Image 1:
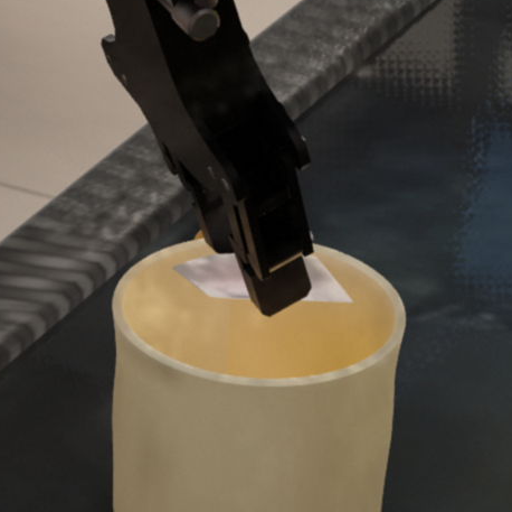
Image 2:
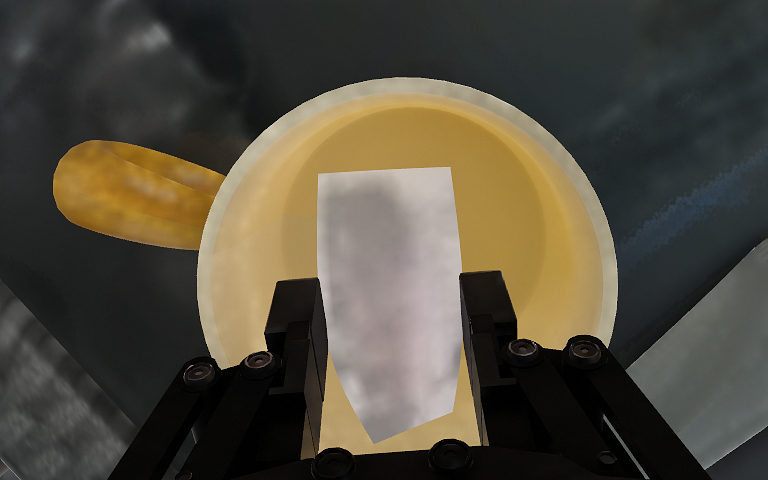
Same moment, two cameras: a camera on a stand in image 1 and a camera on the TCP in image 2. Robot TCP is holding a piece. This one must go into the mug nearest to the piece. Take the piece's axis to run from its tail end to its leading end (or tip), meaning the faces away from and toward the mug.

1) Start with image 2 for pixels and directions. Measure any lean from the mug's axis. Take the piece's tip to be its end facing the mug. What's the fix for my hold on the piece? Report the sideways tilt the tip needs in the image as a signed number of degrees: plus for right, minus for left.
2°

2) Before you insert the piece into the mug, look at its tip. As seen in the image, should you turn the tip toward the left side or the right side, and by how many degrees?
The right side, 2 degrees

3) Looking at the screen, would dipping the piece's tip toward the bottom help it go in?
No

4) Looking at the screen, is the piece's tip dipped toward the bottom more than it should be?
Yes

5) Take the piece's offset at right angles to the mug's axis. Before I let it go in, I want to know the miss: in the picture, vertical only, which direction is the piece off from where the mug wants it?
Down

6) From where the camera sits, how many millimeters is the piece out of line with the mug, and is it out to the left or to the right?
2.2 mm, to the left

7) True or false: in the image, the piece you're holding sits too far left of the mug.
True
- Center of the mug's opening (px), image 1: [259, 305]
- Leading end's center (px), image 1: [245, 282]
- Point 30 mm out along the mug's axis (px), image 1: [264, 222]
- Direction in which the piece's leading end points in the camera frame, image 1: [-0.32, 0.86, 0.40]
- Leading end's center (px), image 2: [391, 322]
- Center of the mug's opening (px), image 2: [403, 293]
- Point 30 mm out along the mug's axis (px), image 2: [397, 331]
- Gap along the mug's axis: 8.1 mm
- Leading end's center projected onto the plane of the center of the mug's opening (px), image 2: [393, 312]
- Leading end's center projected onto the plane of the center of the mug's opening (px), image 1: [243, 304]
